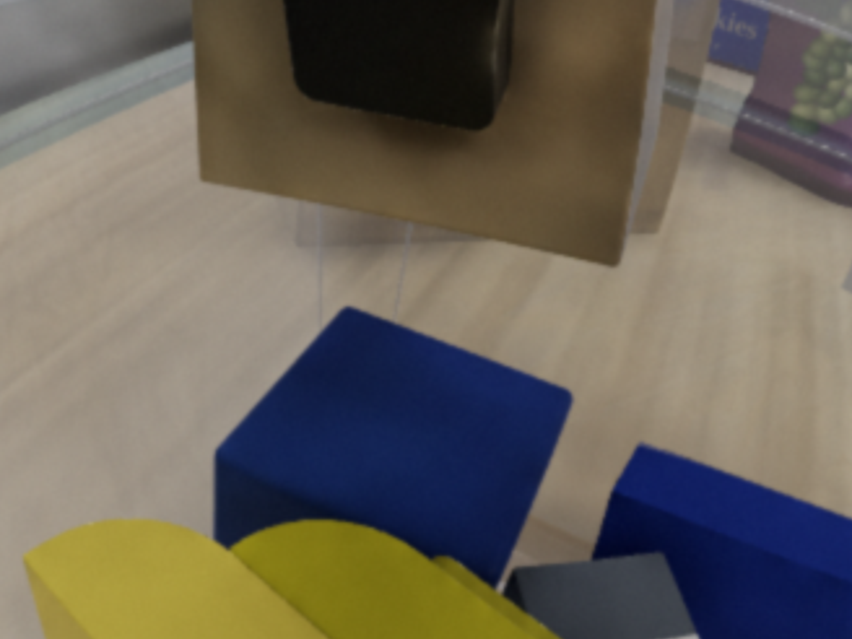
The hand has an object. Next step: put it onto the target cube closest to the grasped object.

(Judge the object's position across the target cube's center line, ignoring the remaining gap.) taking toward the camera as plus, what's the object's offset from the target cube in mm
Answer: -1.1 mm
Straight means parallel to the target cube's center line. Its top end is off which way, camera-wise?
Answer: Away from the camera.
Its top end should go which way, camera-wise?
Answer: Toward the camera.
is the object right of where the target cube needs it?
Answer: no
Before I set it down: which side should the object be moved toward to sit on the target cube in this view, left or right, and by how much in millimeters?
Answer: Right, 2.1 millimeters
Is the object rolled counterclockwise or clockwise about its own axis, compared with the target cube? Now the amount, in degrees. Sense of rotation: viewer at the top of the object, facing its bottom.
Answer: 4° clockwise
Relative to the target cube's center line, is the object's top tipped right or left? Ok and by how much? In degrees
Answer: 8° left
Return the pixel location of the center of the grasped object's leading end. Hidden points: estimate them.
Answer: (451,156)
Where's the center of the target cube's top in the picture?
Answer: (411,417)
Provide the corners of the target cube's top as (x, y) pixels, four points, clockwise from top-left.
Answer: (345,299), (577,388), (499,579), (210,449)
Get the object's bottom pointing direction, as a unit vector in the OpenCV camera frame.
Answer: [0.05, 0.87, 0.50]
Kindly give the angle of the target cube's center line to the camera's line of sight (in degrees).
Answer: 47
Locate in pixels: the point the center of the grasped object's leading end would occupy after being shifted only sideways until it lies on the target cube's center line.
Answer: (465,162)
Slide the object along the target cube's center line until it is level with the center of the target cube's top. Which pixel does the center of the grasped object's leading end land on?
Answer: (400,411)
